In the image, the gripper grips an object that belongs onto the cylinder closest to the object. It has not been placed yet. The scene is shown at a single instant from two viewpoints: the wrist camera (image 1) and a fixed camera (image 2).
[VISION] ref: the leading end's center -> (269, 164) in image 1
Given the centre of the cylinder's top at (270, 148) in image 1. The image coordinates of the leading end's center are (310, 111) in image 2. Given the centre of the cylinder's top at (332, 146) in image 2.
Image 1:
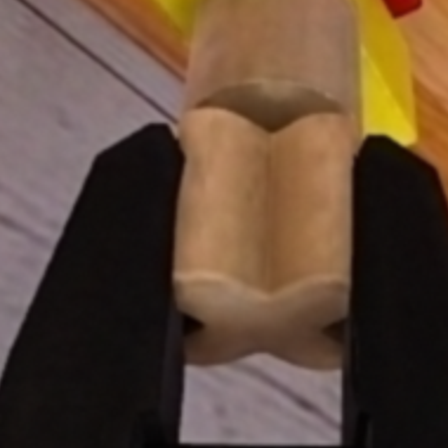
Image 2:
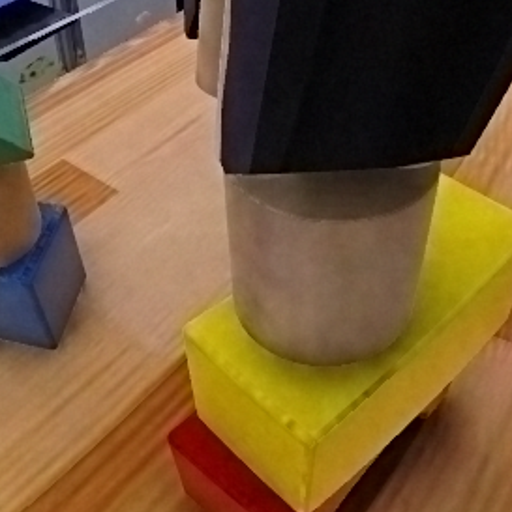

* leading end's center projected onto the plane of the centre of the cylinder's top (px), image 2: (309, 150)
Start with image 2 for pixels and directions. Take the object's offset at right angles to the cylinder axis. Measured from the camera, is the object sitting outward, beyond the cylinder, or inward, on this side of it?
Inward
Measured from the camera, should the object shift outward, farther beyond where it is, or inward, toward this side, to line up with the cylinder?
Outward
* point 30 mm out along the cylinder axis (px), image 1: (260, 323)
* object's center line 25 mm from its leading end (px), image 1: (262, 328)
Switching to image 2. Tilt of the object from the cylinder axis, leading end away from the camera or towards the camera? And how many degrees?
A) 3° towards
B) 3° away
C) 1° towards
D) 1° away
A
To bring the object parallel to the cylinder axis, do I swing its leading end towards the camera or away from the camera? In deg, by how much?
away, 3°
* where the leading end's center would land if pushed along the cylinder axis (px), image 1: (270, 134)
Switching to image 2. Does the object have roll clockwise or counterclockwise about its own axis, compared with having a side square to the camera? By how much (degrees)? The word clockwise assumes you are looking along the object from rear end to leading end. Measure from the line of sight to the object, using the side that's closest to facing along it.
counterclockwise, 21°
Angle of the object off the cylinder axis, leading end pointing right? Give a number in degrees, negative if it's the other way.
-7
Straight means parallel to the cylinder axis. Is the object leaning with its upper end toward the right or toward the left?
Its upper end is leaning toward the right.
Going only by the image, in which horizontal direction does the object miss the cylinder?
Leftward
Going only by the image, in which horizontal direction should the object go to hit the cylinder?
Rightward
